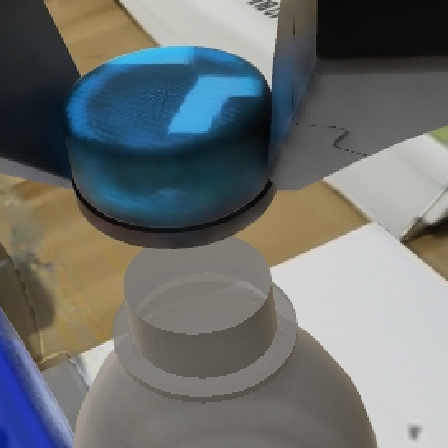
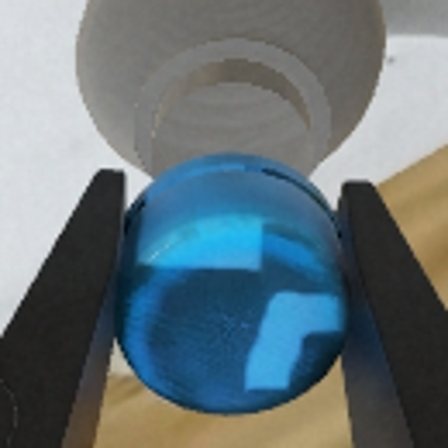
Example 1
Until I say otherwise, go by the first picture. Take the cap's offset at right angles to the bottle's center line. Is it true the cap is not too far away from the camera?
Yes
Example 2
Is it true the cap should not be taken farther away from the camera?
No
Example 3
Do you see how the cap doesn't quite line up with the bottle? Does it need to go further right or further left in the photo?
It needs to go further right.
